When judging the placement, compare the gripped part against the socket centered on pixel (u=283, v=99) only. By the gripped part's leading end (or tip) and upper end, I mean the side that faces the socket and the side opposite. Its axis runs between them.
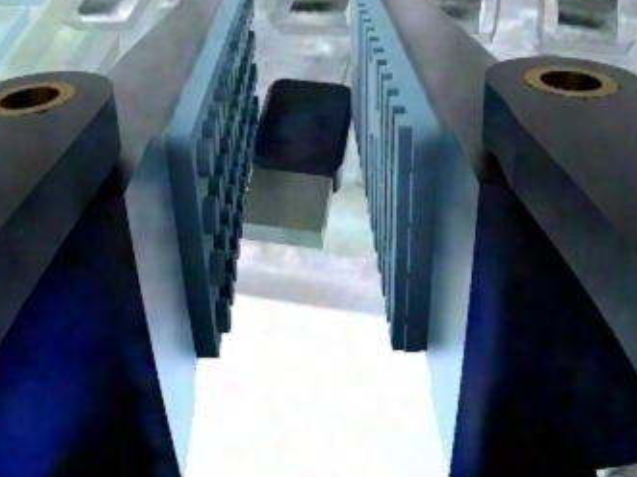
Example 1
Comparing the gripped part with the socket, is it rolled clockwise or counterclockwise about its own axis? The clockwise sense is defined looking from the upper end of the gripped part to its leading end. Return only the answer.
counterclockwise
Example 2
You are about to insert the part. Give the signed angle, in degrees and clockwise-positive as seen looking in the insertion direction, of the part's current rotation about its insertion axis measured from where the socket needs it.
-5°
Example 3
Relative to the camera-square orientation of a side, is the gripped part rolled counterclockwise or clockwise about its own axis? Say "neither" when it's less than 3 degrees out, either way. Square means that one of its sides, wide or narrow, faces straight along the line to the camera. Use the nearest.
clockwise
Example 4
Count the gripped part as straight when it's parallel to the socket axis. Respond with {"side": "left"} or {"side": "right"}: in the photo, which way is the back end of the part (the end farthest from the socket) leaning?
{"side": "right"}
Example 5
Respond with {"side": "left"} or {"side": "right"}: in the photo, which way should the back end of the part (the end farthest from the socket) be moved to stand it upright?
{"side": "left"}
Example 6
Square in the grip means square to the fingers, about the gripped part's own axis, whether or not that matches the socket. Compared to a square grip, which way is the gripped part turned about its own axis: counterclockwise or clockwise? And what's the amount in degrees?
11 degrees clockwise
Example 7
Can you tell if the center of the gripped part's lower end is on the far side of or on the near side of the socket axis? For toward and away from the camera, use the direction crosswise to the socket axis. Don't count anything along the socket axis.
near side
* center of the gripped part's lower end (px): (299, 172)
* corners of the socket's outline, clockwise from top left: (262, 35), (355, 38), (309, 178), (204, 167)
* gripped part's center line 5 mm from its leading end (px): (298, 152)
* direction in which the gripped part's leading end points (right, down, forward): [-0.01, 0.62, 0.79]
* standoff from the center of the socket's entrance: 5.4 mm
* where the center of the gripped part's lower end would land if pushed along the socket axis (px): (306, 192)
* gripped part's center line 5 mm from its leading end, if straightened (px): (293, 153)
